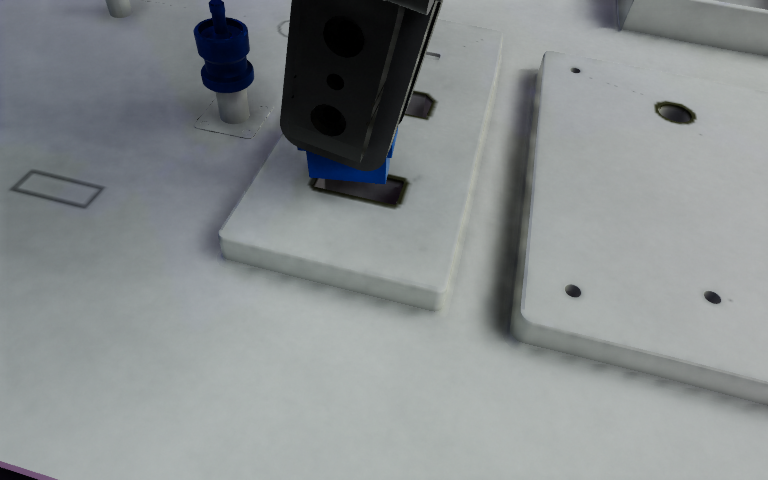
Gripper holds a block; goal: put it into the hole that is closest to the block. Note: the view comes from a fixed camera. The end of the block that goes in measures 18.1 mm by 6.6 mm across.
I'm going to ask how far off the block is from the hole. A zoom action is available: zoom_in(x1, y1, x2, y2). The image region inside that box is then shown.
zoom_in(290, 100, 470, 280)
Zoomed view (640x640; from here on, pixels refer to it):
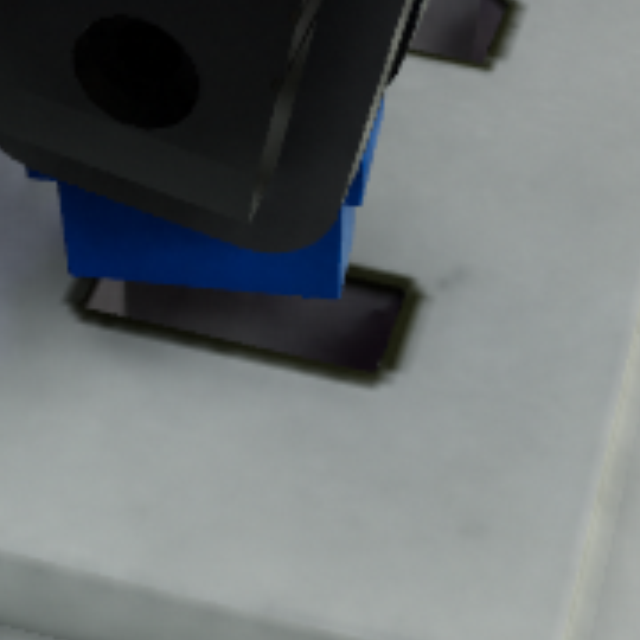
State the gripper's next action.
Swing the block's top 3 degrees to the right and 2 degrees nearer to the camera, pivoting on its leading end. Twist it 7 degrees clockwise, as seen from its top. Move the block 2.2 mm to the right. Then push it straight in.
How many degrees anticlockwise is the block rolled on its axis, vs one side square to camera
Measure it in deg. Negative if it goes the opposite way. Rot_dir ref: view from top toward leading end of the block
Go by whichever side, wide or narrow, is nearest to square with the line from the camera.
-11
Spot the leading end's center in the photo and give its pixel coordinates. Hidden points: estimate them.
[212, 256]
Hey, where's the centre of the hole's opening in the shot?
[244, 296]
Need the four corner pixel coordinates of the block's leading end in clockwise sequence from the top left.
[88, 214], [353, 238], [342, 301], [67, 275]
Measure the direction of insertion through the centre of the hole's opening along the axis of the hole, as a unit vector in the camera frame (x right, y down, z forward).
[-0.07, 0.66, 0.75]
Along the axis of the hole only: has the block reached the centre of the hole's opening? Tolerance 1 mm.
No
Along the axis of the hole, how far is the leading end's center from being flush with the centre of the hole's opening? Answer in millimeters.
3.5 mm
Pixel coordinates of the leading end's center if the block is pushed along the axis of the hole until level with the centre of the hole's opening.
[211, 296]
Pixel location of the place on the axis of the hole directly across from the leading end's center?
[246, 256]
